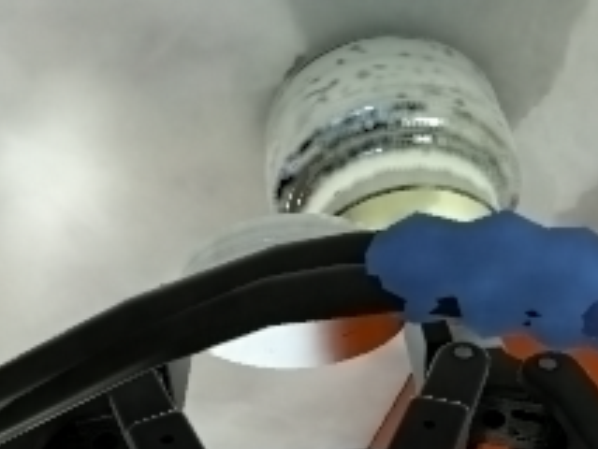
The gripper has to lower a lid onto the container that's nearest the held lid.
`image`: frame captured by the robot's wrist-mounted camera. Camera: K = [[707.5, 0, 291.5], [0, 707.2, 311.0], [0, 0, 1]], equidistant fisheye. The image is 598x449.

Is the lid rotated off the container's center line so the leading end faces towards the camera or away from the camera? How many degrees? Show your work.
If it were straight, the lid would be seen about 51° from end-on
It's seen about 58° from end-on
Its back end leans 58 - 51 = 7° away from the camera, so its leading end points towards the camera
=> Towards, 7 degrees
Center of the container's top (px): (409, 261)
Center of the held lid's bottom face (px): (293, 280)
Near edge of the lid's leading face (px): (275, 212)
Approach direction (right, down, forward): [-0.04, -0.80, 0.60]
